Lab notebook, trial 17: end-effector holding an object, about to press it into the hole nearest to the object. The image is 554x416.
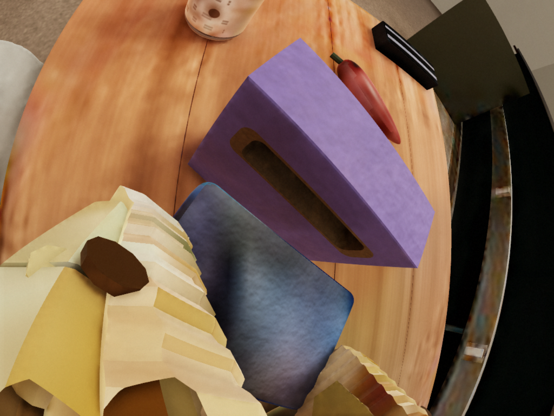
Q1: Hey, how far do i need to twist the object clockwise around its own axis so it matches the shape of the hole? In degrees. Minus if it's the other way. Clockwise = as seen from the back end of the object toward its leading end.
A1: -1
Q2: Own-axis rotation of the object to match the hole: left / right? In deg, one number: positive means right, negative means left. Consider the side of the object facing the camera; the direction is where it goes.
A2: -1
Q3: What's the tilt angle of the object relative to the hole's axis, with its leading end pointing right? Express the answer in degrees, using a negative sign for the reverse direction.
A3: -5
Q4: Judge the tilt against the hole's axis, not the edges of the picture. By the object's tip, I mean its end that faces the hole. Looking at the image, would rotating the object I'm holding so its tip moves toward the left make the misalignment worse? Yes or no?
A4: Yes
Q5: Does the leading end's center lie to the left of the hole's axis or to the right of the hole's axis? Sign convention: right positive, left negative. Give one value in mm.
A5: 2.9
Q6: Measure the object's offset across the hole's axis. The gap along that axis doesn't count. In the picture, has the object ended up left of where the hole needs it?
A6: No
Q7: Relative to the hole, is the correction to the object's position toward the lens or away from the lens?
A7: Away from the lens
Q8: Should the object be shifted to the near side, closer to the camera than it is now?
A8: No
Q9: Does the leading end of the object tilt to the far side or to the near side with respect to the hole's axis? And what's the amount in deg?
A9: Far side, 4 deg
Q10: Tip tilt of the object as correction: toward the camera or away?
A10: As correction, the tip should be tilted 4° toward the camera.
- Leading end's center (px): (285, 247)
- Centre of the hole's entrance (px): (306, 203)
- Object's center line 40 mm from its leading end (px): (234, 342)
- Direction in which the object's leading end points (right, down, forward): [0.45, -0.77, 0.46]
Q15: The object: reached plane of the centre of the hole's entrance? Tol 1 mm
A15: No
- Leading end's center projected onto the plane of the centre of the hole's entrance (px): (325, 183)
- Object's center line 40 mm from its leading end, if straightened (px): (226, 337)
